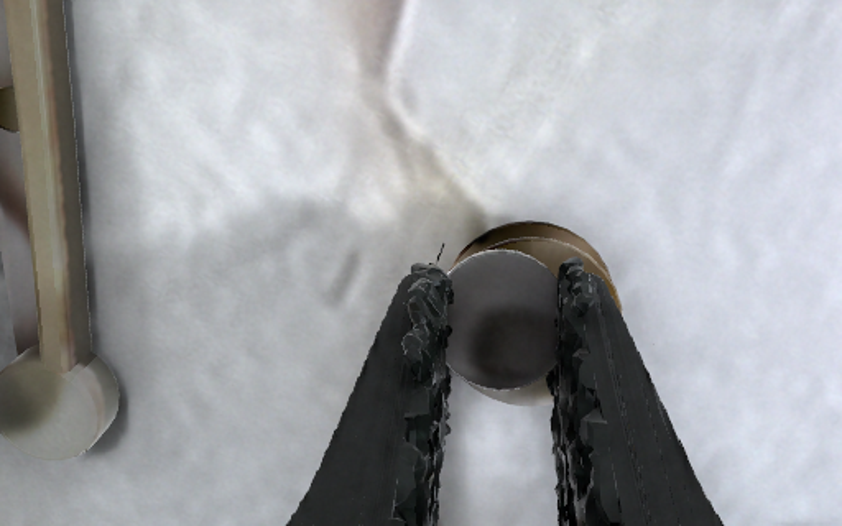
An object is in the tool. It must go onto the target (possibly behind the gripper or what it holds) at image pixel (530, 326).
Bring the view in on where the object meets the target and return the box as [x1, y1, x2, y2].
[280, 20, 720, 460]
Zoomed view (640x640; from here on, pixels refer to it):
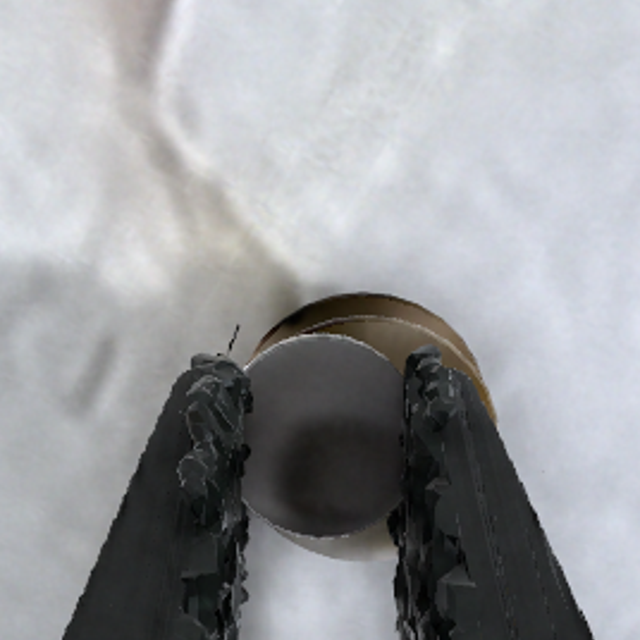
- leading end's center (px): (320, 431)
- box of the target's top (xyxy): [233, 319, 498, 562]
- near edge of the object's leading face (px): (312, 333)
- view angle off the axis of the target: 23°
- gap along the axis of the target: 0.36 cm
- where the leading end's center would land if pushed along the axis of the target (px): (319, 416)
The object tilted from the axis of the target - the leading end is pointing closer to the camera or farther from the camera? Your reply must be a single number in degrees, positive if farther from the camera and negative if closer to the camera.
14
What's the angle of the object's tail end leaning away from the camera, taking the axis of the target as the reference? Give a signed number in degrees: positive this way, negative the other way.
-14
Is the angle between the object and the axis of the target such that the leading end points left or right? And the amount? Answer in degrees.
1° left
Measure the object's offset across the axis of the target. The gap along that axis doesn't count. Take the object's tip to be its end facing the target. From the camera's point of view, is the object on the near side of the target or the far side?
The near side.
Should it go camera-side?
No.
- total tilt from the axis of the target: 14°
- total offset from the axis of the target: 0.48 cm
